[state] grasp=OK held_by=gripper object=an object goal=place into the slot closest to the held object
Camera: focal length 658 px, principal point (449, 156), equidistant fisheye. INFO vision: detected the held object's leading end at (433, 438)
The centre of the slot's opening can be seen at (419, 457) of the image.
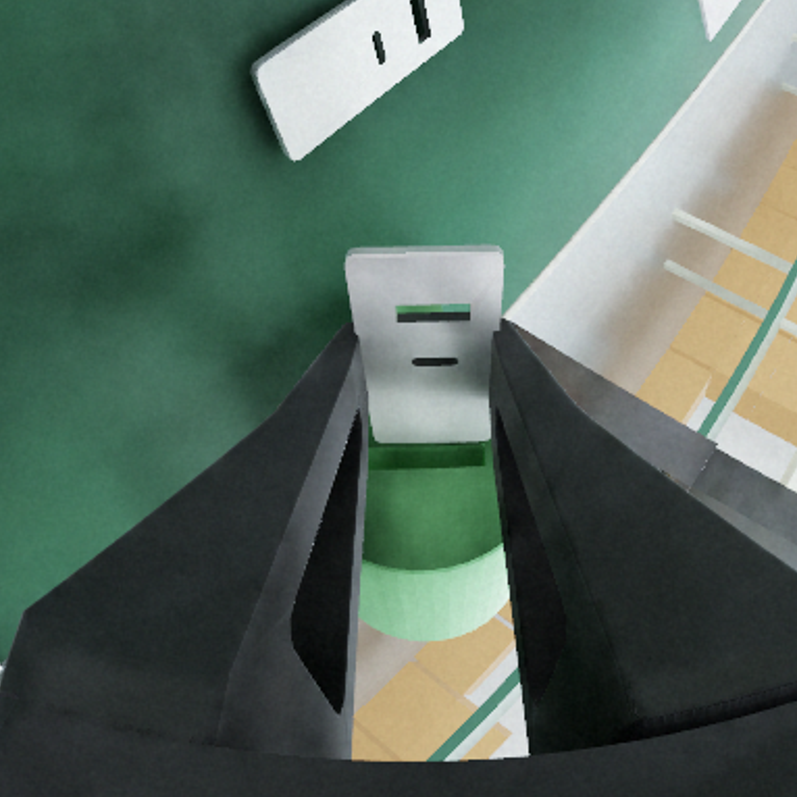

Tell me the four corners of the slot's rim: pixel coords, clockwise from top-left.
(354, 447), (483, 444), (486, 466), (353, 469)
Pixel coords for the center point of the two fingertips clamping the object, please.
(426, 347)
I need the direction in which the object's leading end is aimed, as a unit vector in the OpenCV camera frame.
[0.01, 0.82, 0.57]
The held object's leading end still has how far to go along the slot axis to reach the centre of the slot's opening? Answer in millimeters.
2.7 mm
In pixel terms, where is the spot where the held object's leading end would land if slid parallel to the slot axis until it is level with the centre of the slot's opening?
(433, 445)
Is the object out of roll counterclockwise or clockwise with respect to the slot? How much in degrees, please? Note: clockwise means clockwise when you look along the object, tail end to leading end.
1 degree clockwise
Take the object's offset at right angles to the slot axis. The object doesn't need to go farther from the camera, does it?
No, it doesn't.
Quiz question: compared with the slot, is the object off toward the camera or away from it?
Away from it
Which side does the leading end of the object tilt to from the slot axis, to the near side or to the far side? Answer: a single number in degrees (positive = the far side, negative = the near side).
1
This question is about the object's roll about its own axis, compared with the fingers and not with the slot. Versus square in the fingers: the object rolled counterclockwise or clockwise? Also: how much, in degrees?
0 degrees
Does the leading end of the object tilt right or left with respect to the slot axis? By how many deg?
1 degree right
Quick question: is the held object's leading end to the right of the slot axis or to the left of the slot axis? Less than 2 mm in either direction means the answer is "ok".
Right
